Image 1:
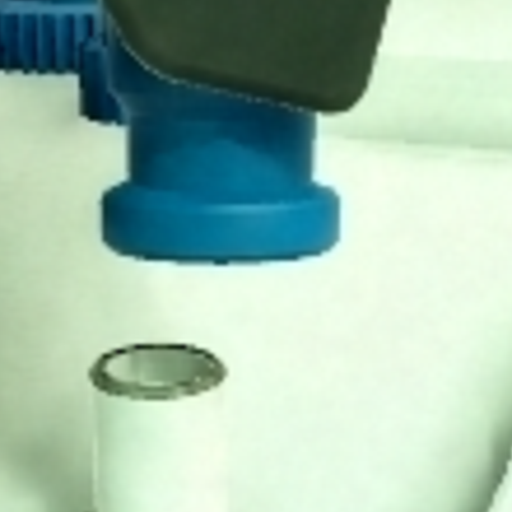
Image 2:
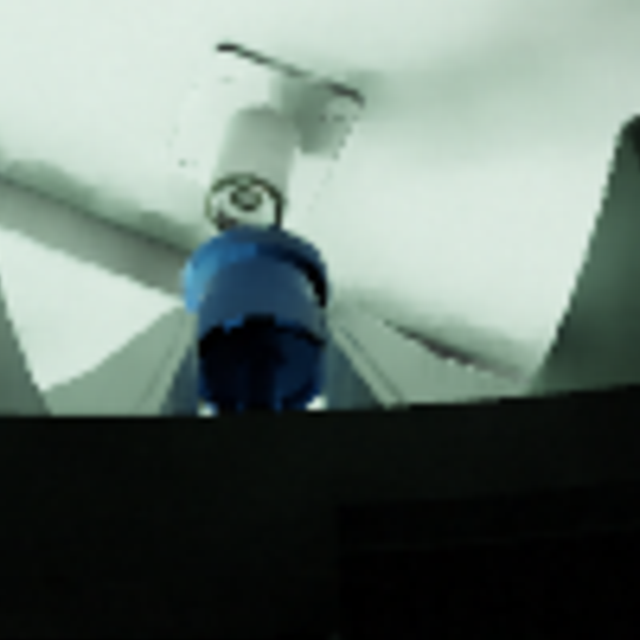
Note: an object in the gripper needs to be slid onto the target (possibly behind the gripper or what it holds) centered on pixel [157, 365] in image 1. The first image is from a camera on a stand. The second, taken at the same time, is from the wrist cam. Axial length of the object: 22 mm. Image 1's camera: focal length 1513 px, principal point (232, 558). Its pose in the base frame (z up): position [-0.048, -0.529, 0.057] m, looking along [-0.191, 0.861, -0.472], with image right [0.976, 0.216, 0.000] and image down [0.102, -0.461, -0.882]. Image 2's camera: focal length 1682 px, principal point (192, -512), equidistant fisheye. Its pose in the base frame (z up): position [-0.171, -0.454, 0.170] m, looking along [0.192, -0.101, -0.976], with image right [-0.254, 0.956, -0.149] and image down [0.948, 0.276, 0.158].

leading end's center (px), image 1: (220, 247)
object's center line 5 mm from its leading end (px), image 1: (221, 162)
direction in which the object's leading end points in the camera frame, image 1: [-0.01, 0.94, 0.35]
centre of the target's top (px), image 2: (243, 210)
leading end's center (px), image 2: (256, 278)
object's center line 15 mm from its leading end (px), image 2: (259, 372)
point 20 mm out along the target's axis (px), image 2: (217, 324)
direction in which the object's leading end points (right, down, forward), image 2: [0.02, -0.18, 0.98]
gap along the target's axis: 6.6 mm
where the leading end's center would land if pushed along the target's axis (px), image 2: (264, 242)
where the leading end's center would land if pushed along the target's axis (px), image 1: (220, 351)
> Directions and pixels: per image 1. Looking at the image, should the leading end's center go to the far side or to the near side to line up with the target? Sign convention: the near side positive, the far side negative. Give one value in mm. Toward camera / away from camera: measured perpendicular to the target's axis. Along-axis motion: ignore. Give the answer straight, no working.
2.2
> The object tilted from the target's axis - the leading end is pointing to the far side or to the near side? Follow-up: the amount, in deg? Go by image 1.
8° to the near side
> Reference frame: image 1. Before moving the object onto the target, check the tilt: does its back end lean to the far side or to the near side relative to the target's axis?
far side
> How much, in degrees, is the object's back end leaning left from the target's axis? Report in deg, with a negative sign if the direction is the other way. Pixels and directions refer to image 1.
-1
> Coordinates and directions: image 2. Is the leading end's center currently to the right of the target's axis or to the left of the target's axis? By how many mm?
2.8 mm right
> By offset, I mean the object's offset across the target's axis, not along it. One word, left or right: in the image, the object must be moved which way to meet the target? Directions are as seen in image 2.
left
